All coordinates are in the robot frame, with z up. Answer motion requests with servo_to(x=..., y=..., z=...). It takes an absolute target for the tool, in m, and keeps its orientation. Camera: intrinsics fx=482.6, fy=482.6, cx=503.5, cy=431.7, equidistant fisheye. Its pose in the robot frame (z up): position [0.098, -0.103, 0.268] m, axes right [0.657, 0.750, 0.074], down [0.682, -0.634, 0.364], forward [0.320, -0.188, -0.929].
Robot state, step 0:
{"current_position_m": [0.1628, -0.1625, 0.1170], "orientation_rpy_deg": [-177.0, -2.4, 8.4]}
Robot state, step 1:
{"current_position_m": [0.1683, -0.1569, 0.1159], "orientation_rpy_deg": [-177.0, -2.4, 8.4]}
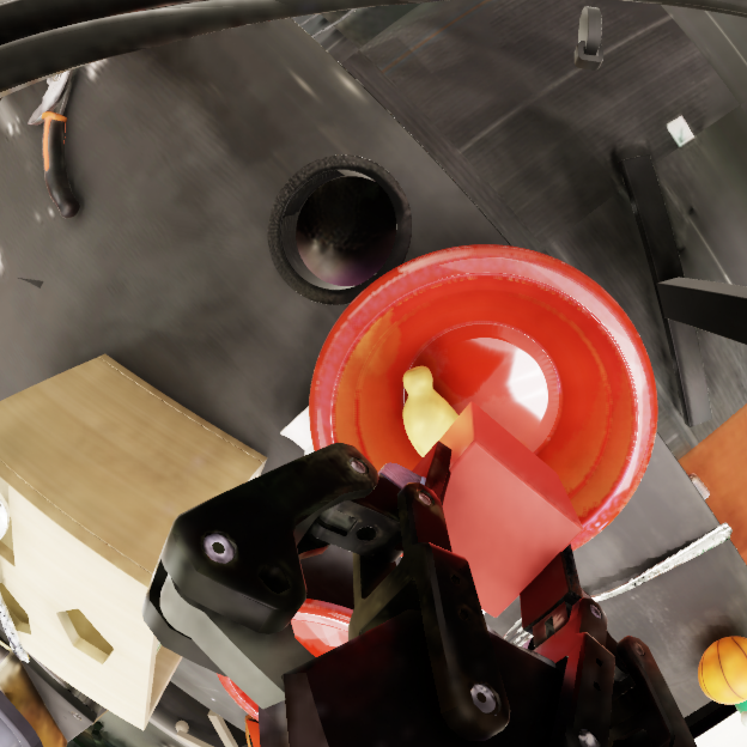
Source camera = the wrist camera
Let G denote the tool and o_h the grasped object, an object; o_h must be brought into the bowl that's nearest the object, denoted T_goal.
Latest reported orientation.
[-177.0, -2.4, 8.4]

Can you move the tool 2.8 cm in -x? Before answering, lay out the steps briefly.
Now at [0.1683, -0.1569, 0.1159]
Move by [-0.0280, 0.0000, 0.0000]
x: 0.1683 - 0.0280 = 0.1403
y: -0.1569 + 0.0000 = -0.1569
z: 0.1159 + 0.0000 = 0.1159
Answer: servo_to(x=0.1403, y=-0.1569, z=0.1159)

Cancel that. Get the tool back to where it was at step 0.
servo_to(x=0.1628, y=-0.1625, z=0.1170)
